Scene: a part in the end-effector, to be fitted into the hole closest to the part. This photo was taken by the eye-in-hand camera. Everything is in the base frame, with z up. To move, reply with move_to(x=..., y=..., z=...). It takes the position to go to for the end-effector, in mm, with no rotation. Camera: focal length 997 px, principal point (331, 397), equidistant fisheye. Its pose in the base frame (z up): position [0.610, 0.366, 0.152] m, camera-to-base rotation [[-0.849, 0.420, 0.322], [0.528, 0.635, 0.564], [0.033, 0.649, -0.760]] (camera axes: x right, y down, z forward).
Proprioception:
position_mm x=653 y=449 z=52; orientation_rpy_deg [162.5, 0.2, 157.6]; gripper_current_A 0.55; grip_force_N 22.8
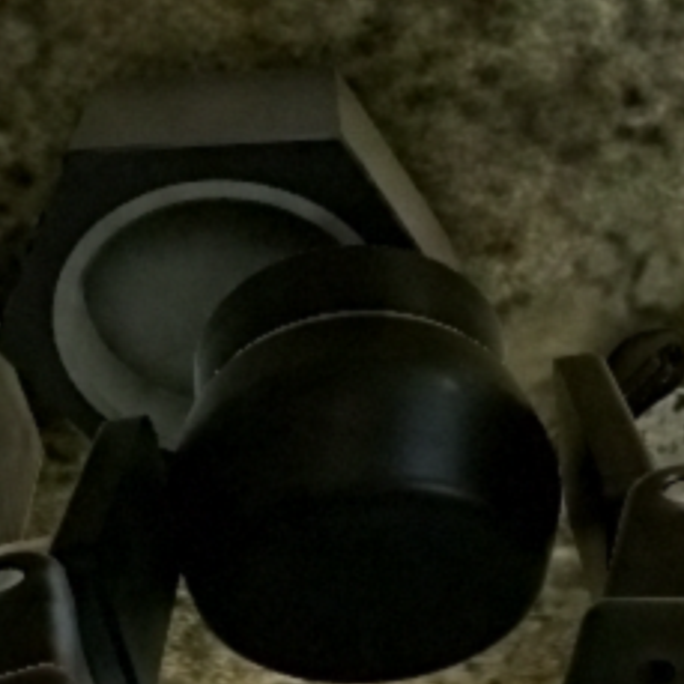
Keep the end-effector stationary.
move_to(x=653, y=449, z=52)
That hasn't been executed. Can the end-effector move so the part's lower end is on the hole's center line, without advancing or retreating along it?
move_to(x=669, y=437, z=52)
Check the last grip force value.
22.8 N
